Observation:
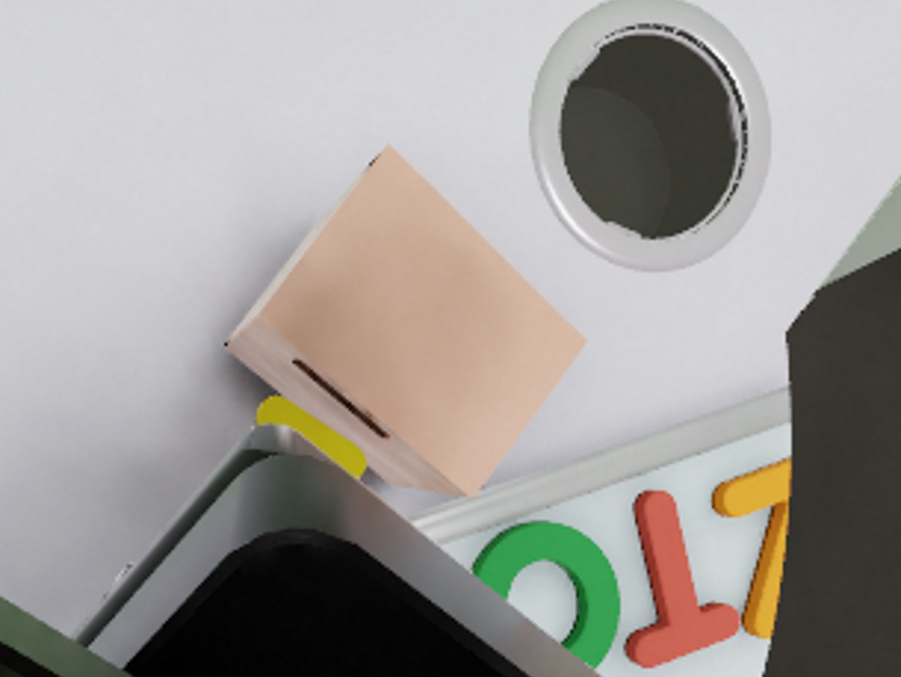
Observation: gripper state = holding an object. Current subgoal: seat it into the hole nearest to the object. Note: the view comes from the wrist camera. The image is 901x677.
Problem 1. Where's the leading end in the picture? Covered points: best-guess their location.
(322, 424)
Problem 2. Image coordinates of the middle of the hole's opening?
(342, 400)
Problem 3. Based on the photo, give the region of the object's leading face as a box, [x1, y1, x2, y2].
[273, 388, 371, 458]
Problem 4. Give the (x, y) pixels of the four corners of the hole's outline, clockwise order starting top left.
(290, 361), (298, 357), (393, 438), (382, 438)
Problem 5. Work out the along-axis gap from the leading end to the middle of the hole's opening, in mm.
6.5
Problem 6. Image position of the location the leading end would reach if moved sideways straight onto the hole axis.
(322, 427)
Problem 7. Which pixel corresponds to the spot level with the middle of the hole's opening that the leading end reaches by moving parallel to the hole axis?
(342, 397)
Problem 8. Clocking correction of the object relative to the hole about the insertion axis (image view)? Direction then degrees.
CW 7 deg
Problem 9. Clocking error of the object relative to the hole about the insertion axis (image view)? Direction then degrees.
CCW 7 deg
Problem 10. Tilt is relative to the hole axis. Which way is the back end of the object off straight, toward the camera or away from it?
Toward the camera, by 11°.
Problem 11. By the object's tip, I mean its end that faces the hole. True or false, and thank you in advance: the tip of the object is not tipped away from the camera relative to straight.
False
